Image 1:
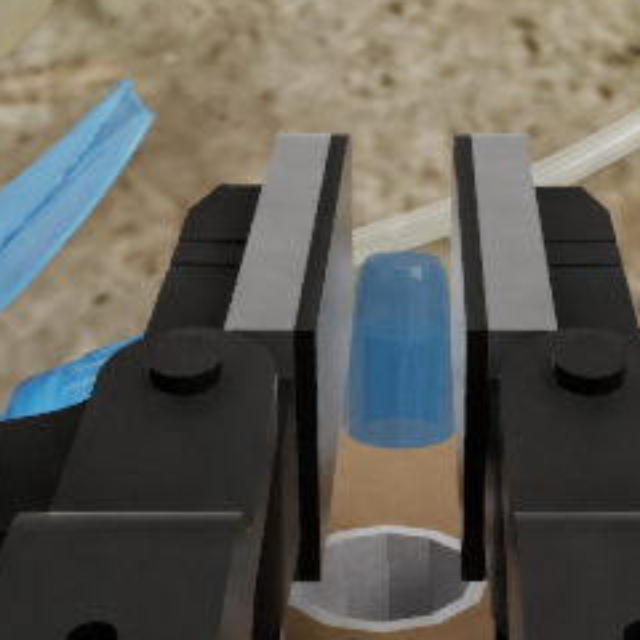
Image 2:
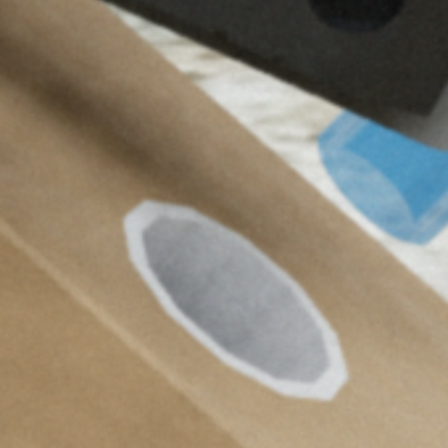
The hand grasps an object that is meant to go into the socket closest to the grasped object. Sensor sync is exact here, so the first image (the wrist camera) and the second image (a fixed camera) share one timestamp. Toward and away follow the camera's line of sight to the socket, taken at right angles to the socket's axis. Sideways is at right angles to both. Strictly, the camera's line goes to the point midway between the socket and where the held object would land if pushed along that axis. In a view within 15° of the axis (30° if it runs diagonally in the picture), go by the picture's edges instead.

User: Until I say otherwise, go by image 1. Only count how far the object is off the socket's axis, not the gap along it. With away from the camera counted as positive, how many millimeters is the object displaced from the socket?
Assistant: 2.0 mm
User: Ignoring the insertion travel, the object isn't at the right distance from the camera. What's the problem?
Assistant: It's too far from the camera.
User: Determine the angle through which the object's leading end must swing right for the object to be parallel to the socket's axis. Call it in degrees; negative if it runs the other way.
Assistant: 1
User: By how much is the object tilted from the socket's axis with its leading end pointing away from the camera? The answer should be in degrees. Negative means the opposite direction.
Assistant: -4
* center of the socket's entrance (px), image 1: [385, 575]
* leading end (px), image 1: [400, 430]
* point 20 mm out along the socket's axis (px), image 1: [383, 379]
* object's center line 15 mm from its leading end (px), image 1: [402, 279]
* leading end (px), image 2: [372, 189]
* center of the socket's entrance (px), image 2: [236, 298]
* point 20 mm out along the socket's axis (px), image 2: [402, 104]
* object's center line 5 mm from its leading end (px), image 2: [419, 143]
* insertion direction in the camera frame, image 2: [-0.56, 0.72, 0.41]
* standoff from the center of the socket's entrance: 1.39 cm
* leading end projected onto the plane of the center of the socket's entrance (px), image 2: [257, 323]
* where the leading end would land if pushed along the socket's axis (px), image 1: [401, 564]
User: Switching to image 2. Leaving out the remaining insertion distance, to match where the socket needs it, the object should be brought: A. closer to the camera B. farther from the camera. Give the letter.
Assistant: B
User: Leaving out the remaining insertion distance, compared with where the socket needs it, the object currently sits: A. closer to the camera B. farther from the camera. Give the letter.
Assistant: A
